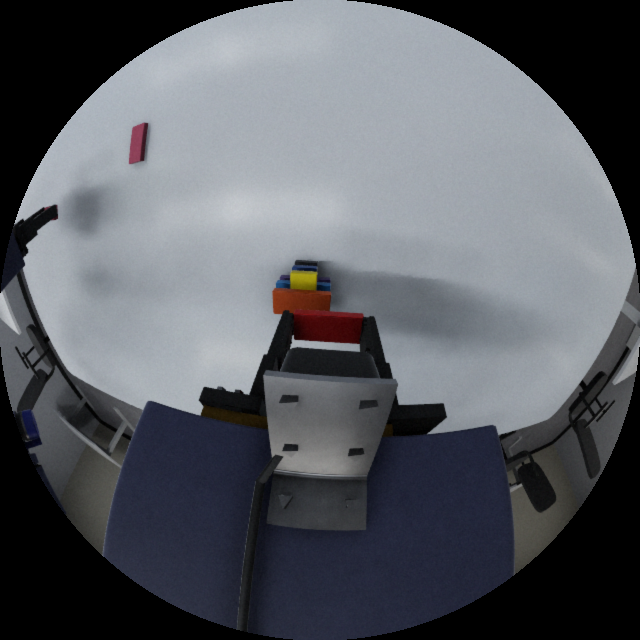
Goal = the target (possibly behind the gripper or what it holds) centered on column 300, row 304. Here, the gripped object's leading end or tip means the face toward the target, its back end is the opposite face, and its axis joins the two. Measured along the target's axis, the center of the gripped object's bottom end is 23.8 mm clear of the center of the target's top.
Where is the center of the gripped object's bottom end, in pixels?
(328, 324)
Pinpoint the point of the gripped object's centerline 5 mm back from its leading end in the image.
(328, 328)
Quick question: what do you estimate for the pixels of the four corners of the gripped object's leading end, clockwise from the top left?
(294, 308), (363, 312), (359, 338), (295, 334)
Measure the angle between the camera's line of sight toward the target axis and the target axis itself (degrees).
29.2°
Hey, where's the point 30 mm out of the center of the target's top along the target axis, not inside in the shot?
(294, 327)
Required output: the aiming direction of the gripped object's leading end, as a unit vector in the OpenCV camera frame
[0.06, -0.51, 0.86]
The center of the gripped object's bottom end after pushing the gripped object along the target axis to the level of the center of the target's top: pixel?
(328, 306)
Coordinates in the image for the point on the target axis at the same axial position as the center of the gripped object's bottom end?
(296, 322)
